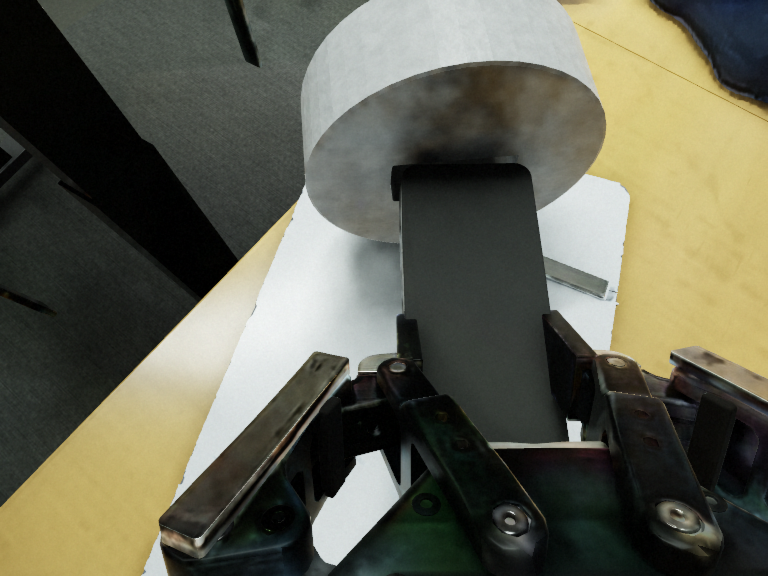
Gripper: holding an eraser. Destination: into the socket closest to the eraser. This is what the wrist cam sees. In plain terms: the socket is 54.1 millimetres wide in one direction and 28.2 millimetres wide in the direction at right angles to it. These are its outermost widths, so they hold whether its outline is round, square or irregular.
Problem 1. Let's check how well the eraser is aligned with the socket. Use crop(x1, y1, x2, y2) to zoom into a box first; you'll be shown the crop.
crop(300, 70, 750, 520)
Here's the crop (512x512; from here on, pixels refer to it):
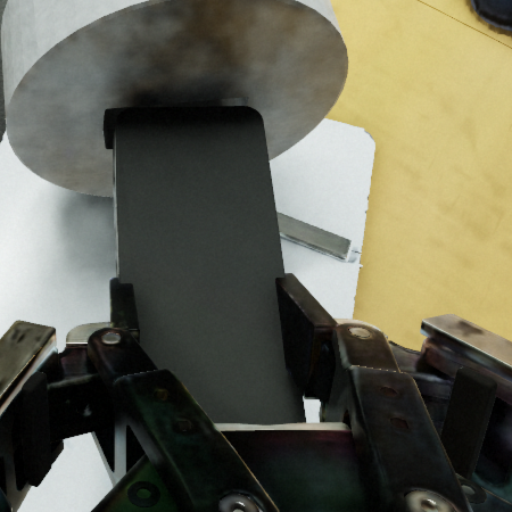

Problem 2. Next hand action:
Swing the eraser's tail end 5 degrees right, pivoting on its leading end. Shift the eraser 4 mm left and 5 mm away from the camera. Then push it straight in.

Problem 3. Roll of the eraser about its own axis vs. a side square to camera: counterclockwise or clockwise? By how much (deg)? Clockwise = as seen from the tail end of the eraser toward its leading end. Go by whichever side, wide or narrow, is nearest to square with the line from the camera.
clockwise, 11 degrees

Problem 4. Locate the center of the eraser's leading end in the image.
[182, 125]

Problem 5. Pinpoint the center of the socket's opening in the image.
[172, 124]

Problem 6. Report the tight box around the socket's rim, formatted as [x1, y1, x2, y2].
[102, 96, 251, 150]

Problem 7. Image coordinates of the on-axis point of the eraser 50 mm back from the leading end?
[192, 252]

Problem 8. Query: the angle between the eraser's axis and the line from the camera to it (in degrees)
58 degrees

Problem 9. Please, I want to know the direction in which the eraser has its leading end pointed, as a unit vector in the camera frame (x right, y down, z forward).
[-0.01, -0.94, 0.33]

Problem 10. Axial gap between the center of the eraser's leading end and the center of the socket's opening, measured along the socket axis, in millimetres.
5 mm

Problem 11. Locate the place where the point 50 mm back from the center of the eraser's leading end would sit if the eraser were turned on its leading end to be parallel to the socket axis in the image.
[207, 250]

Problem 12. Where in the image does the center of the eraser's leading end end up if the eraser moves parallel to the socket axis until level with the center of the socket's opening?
[180, 114]
